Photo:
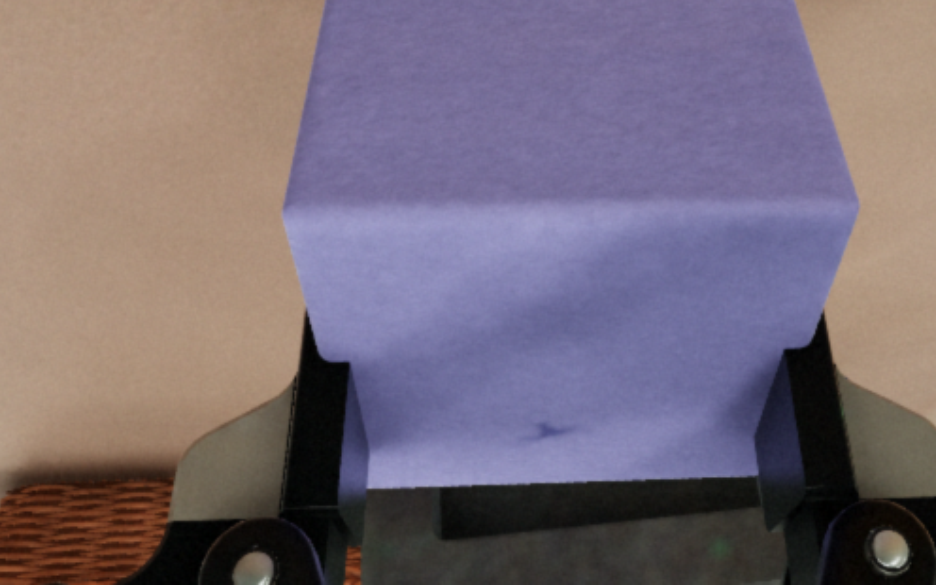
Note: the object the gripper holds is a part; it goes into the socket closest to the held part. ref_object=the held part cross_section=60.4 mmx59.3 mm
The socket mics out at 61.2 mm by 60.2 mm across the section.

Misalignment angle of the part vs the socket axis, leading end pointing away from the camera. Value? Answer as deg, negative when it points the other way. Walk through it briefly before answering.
If it were straight, the part would be seen about 24° from end-on
It's seen about 34° from end-on
Its rear end leans 34 - 24 = 10° further from the camera, so its leading end points nearer to the camera
Answer: -10

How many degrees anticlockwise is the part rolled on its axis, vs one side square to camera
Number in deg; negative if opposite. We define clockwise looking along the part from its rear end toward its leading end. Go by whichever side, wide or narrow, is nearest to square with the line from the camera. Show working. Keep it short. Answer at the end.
Across its leading end, its midline runs from [372, 320] to [733, 312]
Square to the camera, that would run from [374, 310] to [734, 322]
So it's rolled about 4° anticlockwise
Answer: 4

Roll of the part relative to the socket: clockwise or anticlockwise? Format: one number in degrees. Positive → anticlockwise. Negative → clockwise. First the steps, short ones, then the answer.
Across its leading end, its midline runs from [372, 320] to [733, 312]
Matched to the socket, that would run from [371, 330] to [731, 303]
So it's rolled about 4° clockwise
Answer: -4

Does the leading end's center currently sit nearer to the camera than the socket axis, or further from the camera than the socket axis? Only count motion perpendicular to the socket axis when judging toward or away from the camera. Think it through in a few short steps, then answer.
Leading end at [555, 316], socket at [592, 356]
Gap along the axis ≈ 24.3 mm
Pushed straight in, it lands at [553, 369]
Its miss has a component of 16.1 px nearer to the camera
Scale that way ≈ 5.1 px/mm
Offset = 16.1 / 5.1 = 3.2 mm
Answer: nearer
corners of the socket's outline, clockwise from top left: [425, 228], [722, 205], [786, 504], [433, 542]
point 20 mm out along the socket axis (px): [597, 312]
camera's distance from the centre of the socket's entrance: 19.3 cm
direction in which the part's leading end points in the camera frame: [-0.04, 0.70, 0.71]
